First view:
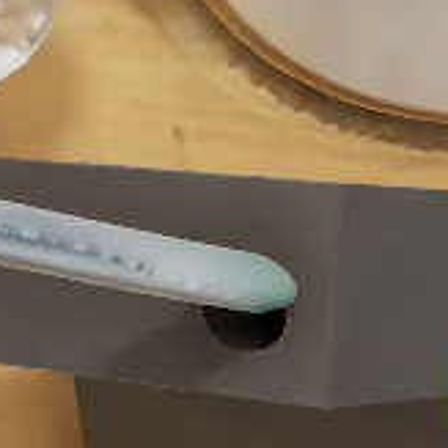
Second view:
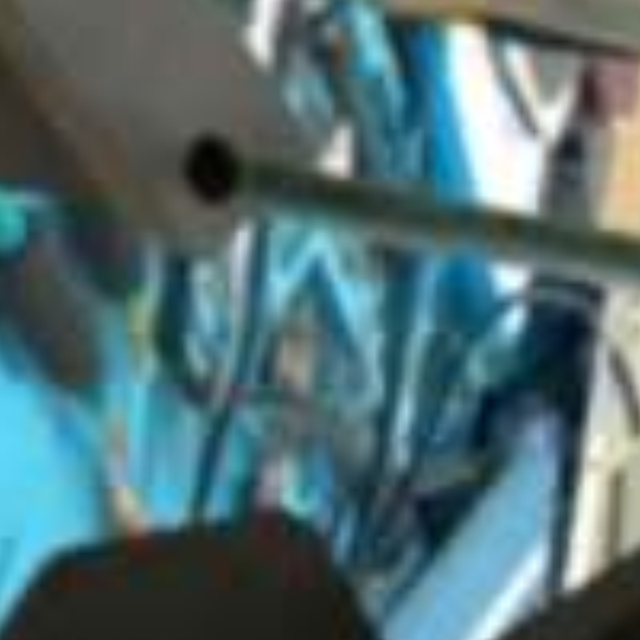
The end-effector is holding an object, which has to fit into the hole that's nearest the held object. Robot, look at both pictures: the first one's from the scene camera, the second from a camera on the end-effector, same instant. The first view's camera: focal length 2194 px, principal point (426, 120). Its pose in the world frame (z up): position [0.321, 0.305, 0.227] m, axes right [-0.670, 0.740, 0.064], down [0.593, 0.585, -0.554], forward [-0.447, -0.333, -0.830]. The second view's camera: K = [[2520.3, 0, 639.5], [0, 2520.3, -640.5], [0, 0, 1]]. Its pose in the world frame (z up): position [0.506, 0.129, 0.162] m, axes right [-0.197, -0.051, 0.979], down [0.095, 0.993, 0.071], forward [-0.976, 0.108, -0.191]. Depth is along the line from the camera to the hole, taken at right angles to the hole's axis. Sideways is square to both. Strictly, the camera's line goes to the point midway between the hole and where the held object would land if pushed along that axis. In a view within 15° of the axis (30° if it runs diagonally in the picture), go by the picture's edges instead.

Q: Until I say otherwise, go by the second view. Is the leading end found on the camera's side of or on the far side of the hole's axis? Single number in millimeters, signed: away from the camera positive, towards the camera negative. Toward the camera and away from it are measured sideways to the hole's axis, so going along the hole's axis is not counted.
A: 4.4

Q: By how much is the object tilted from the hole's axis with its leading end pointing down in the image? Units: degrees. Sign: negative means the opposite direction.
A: 9

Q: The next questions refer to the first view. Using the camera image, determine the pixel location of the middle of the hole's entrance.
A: (243, 312)

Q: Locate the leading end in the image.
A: (275, 288)

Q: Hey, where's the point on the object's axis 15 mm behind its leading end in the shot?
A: (149, 262)

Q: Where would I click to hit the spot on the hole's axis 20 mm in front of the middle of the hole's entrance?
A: (87, 317)

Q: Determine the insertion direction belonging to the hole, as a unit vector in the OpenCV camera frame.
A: [0.49, 0.06, 0.87]

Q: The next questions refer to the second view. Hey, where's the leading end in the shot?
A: (253, 184)

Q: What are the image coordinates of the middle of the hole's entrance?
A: (212, 169)

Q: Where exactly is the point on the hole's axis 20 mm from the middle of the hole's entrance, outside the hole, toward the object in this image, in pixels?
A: (300, 225)

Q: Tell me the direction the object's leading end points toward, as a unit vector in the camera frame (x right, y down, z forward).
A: [-0.62, 0.13, 0.78]

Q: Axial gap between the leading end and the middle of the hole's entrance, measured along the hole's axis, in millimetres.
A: 1.6 mm

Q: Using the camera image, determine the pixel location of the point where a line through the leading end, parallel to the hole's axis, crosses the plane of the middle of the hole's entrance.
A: (246, 180)

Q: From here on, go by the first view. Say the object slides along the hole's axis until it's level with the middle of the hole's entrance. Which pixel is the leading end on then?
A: (286, 287)
